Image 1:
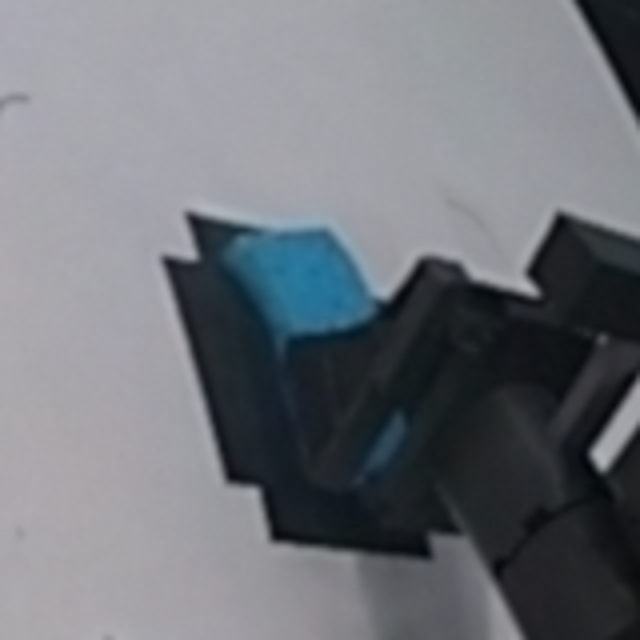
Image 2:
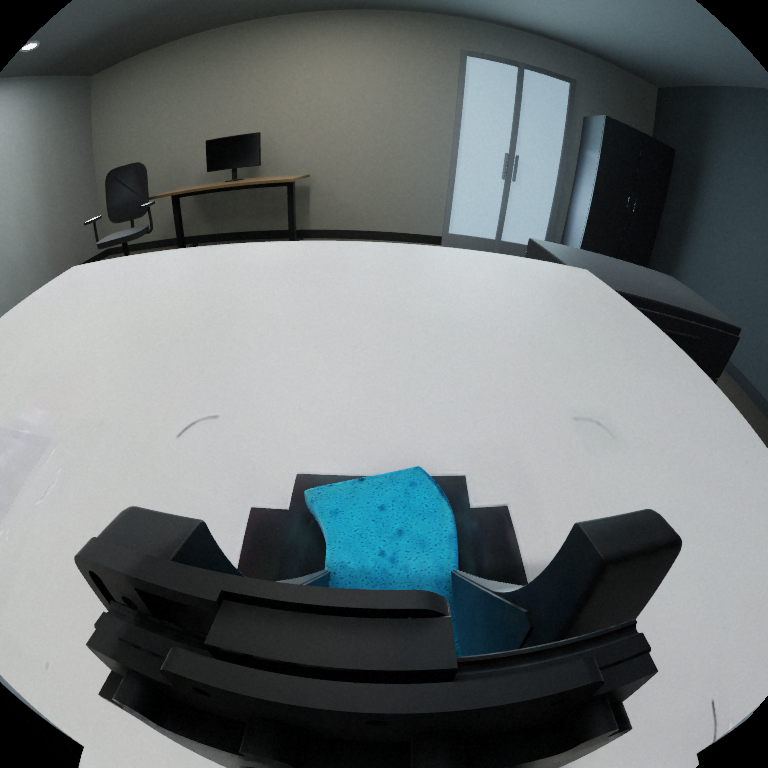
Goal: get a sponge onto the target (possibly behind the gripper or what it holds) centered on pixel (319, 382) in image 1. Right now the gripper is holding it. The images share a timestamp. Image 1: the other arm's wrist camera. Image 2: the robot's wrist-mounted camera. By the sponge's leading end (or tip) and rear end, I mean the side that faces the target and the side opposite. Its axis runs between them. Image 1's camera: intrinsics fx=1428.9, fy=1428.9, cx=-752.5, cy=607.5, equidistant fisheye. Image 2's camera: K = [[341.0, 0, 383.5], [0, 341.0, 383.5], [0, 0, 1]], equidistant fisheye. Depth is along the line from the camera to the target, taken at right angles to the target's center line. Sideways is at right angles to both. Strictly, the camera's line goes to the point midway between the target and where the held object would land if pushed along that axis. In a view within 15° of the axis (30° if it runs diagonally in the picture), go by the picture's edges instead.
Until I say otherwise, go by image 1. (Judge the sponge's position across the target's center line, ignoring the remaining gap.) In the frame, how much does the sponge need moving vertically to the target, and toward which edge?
6.1 mm, toward the bottom edge
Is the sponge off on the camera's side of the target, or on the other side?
the other side
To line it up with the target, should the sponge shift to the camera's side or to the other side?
the camera's side
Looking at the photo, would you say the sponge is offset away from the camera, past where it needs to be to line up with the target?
Yes
